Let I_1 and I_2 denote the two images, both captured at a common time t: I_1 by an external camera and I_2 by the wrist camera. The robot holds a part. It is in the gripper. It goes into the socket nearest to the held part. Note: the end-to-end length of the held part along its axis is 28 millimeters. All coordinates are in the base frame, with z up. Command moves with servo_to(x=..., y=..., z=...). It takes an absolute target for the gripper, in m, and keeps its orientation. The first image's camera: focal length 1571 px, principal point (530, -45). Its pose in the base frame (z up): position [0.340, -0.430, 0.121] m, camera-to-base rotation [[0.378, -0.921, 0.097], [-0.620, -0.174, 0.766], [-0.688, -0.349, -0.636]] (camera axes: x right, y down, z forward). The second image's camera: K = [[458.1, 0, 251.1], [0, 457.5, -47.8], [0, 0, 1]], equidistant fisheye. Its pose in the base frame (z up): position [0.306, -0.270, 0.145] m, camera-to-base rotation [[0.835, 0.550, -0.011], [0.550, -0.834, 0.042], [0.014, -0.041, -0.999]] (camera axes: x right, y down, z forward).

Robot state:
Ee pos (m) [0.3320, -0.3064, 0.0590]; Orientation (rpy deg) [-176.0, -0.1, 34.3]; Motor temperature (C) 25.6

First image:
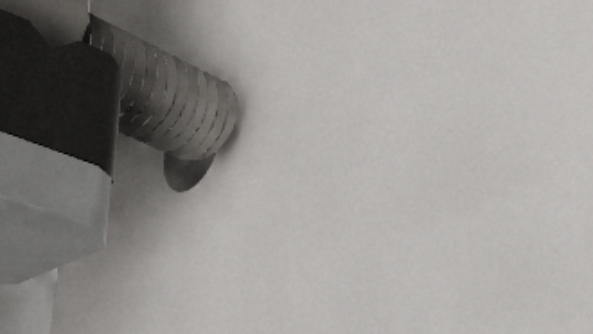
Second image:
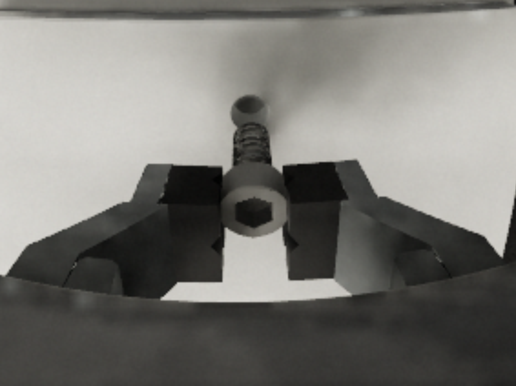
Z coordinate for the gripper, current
0.0590

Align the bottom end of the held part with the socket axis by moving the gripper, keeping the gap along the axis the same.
servo_to(x=0.3290, y=-0.3023, z=0.0590)
